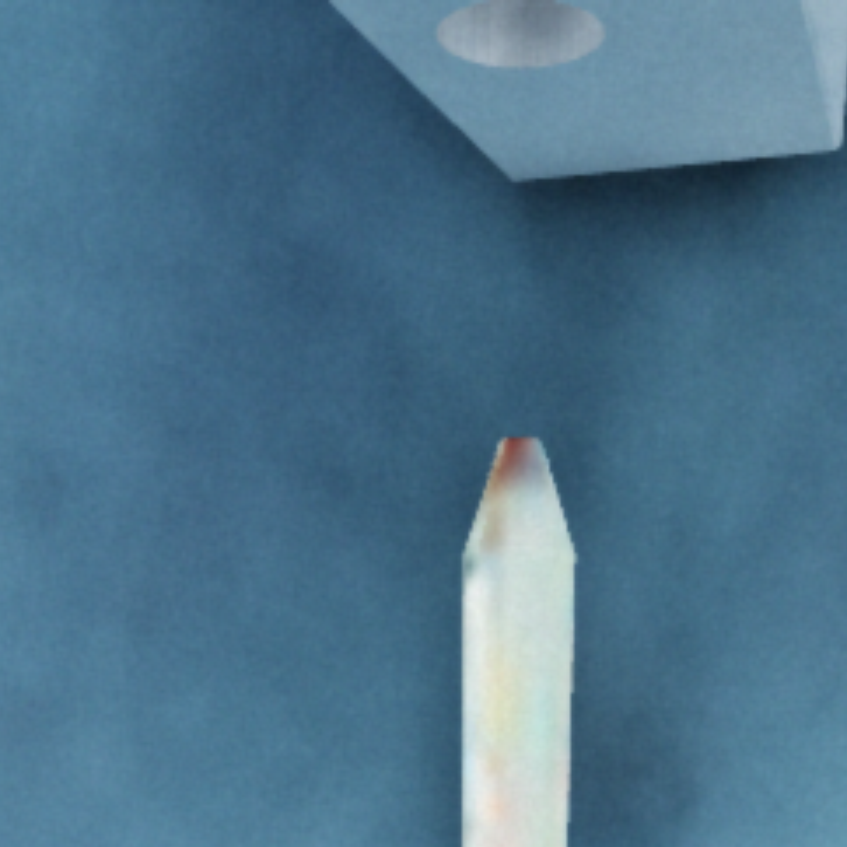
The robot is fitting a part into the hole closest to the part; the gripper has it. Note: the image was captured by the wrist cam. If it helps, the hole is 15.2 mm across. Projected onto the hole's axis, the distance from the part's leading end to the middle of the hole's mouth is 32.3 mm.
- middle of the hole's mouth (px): (520, 35)
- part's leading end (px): (520, 439)
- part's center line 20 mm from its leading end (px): (517, 648)
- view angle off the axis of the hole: 72°
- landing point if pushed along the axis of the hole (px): (525, 43)
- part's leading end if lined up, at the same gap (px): (516, 437)
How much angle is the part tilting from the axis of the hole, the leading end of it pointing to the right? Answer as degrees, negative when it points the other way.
0
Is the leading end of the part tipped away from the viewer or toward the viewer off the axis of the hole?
away
